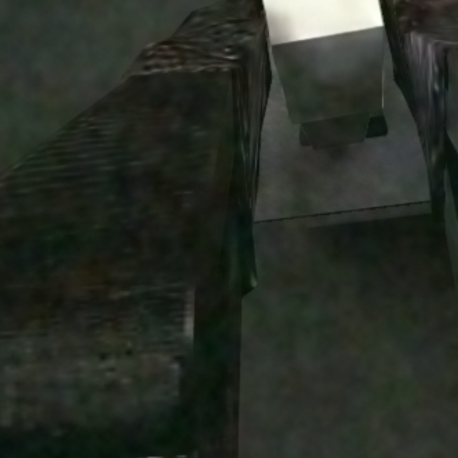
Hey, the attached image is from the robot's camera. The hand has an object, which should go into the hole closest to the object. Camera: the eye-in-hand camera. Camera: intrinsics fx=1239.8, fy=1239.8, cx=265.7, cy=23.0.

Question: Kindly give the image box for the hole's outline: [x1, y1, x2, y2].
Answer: [299, 96, 387, 146]
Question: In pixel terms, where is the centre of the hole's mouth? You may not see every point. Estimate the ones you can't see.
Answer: (341, 121)
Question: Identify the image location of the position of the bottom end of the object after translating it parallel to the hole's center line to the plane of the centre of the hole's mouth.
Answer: (343, 136)
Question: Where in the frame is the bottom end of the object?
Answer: (337, 134)
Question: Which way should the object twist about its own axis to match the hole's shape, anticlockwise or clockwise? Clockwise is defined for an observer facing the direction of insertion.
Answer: Clockwise
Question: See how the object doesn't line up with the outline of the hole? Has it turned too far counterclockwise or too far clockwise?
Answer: counterclockwise
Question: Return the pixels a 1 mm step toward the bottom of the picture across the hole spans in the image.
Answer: 6.1
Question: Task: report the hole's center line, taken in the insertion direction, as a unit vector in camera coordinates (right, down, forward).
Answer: [0.33, 0.16, 0.93]
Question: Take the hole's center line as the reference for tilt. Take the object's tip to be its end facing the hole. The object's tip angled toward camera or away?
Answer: away
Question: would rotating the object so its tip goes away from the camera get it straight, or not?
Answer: no
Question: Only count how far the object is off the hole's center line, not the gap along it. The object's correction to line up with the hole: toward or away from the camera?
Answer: Away
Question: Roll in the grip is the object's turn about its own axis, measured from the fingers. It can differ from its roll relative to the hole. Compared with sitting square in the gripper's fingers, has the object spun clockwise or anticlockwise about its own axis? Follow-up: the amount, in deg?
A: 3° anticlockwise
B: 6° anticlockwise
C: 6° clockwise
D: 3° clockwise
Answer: B
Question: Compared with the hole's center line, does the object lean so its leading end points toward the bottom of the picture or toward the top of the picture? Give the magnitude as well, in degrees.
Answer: Down, 14°
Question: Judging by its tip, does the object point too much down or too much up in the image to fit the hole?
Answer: down
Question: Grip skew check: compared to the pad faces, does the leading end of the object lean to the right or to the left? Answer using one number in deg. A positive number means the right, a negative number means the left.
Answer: 4
